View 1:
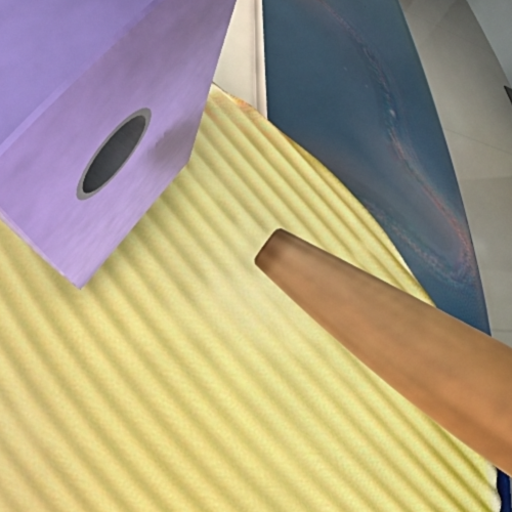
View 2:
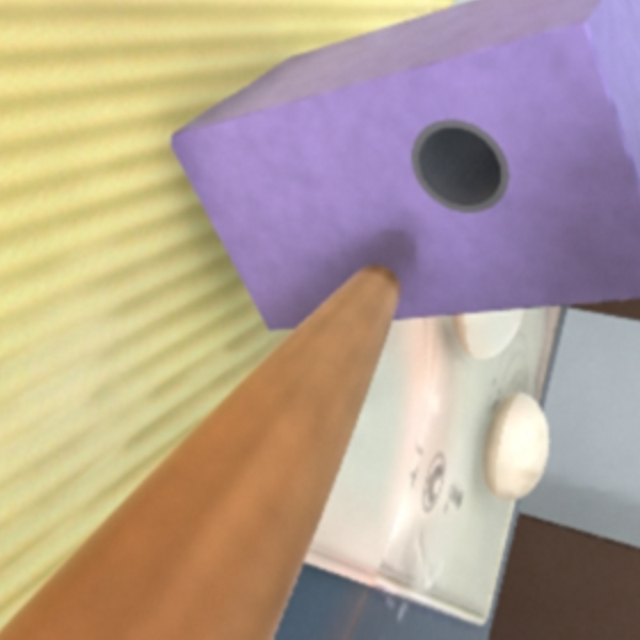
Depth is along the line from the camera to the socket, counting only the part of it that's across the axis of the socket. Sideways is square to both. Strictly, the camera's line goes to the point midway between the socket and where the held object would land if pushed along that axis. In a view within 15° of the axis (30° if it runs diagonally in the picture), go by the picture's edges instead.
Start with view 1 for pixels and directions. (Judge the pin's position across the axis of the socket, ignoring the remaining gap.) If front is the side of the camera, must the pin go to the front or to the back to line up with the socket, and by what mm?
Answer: To the front, 6.0 mm.
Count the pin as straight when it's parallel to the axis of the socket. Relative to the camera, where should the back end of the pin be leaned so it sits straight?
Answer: Away from the camera
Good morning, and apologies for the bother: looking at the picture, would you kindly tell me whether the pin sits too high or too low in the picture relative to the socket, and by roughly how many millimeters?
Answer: Too high, by 3.6 mm
